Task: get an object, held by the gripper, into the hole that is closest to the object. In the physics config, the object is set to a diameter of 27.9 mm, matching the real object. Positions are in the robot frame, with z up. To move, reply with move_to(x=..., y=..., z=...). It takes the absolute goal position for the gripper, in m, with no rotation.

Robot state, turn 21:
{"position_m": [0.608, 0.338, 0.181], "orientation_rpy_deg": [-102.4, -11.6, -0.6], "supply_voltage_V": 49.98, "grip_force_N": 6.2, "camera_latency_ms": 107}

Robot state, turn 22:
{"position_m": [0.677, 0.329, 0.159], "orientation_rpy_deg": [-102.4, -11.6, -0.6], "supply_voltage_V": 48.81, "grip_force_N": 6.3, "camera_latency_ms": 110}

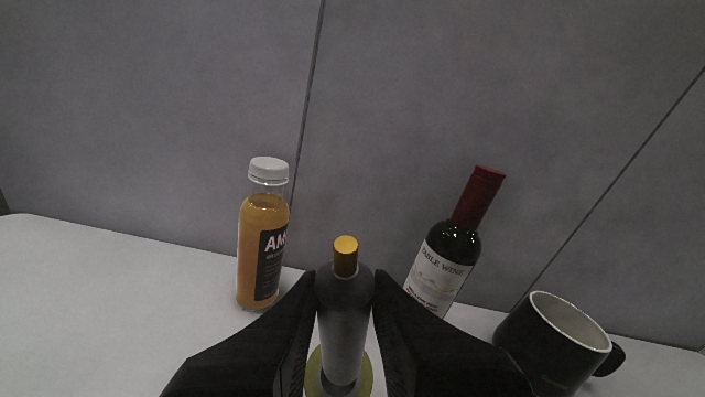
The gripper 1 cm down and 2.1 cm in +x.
move_to(x=0.698, y=0.329, z=0.149)
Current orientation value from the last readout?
[-102.4, -11.6, -0.6]
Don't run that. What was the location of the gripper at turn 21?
[0.608, 0.338, 0.181]
